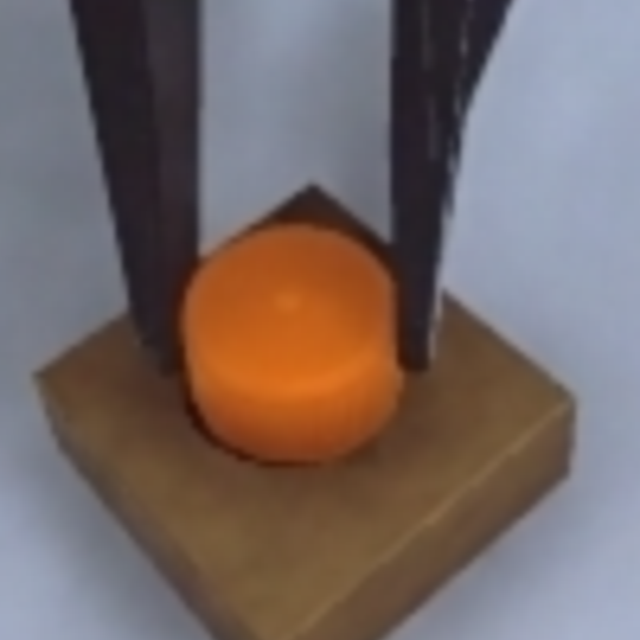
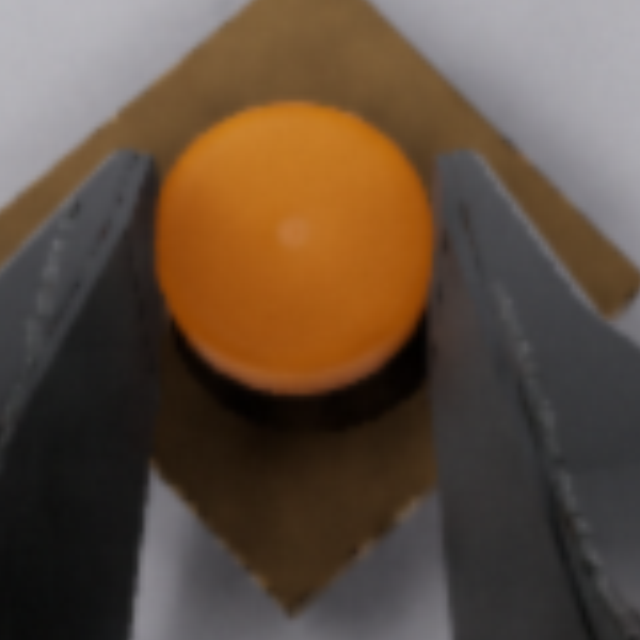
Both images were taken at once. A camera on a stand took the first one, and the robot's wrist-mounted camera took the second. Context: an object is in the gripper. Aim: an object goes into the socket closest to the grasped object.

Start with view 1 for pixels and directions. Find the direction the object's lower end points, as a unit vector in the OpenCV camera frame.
[0.10, 0.74, 0.66]

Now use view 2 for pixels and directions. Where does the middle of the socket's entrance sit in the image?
(309, 291)

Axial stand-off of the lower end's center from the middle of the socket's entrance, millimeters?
1.7 mm

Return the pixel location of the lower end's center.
(296, 263)

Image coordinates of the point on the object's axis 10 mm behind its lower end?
(292, 235)

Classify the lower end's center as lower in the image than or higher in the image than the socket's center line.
higher

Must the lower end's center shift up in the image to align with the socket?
no

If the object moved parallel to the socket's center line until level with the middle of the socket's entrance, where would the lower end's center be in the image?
(297, 268)

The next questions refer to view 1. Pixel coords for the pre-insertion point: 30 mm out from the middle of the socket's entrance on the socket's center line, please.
(257, 164)

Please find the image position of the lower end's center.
(296, 371)

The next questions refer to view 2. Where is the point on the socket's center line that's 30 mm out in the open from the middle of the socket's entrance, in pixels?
(306, 195)

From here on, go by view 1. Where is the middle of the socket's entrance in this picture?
(289, 365)

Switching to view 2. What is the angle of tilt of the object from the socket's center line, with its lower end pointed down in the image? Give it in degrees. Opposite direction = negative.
-1

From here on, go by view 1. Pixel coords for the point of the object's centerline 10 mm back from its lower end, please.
(289, 308)

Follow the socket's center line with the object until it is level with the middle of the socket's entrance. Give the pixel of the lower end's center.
(298, 381)

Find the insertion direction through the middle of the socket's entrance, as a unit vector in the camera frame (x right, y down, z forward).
[0.12, 0.73, 0.67]
